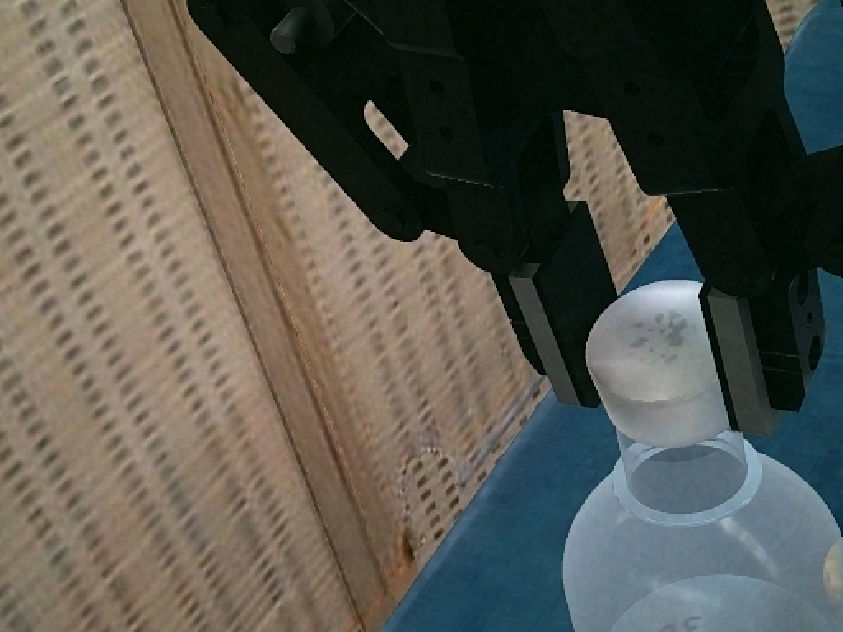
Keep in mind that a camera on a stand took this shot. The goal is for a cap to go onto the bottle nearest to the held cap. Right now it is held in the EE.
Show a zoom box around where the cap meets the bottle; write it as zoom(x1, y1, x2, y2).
zoom(393, 182, 843, 632)
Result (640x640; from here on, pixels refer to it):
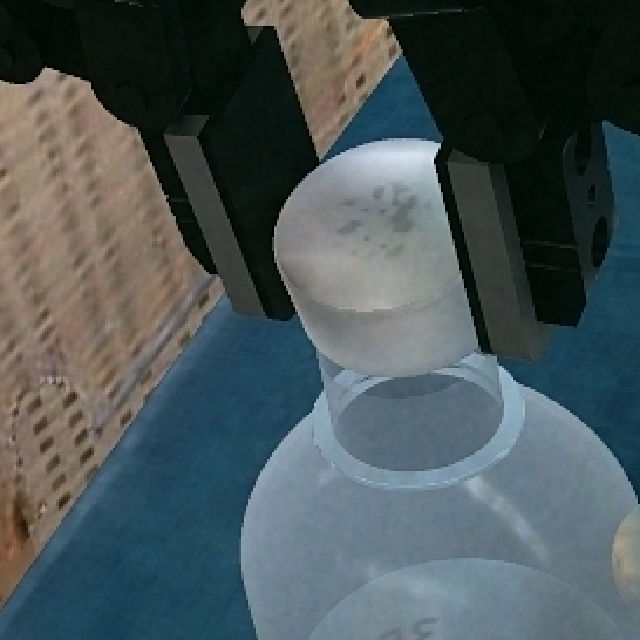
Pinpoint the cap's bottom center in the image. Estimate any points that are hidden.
[407, 288]
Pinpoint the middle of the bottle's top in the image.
[416, 411]
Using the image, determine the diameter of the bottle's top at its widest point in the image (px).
214 px
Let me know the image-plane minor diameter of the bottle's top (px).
139 px
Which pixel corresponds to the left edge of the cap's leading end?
[300, 312]
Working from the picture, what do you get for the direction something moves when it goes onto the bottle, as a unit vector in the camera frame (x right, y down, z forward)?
[0.24, 0.82, 0.53]
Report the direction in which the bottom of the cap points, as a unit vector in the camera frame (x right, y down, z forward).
[0.36, 0.64, 0.68]
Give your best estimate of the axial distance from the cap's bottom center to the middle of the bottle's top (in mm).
26 mm
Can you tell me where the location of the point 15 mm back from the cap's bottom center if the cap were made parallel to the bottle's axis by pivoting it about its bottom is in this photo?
[392, 199]
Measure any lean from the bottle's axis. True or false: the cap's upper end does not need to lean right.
false
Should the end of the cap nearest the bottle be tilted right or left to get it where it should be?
left
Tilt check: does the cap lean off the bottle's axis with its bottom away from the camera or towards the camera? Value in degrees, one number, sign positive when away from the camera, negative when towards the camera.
+13
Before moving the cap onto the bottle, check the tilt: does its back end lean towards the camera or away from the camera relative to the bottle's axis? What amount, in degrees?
Towards, 13°
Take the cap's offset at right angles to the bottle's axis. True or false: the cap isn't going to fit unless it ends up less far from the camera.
False
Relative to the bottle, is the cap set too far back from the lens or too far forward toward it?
Too far forward toward the lens, 5 mm.
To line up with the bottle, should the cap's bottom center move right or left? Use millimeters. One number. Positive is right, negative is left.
-2
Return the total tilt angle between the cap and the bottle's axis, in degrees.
15°
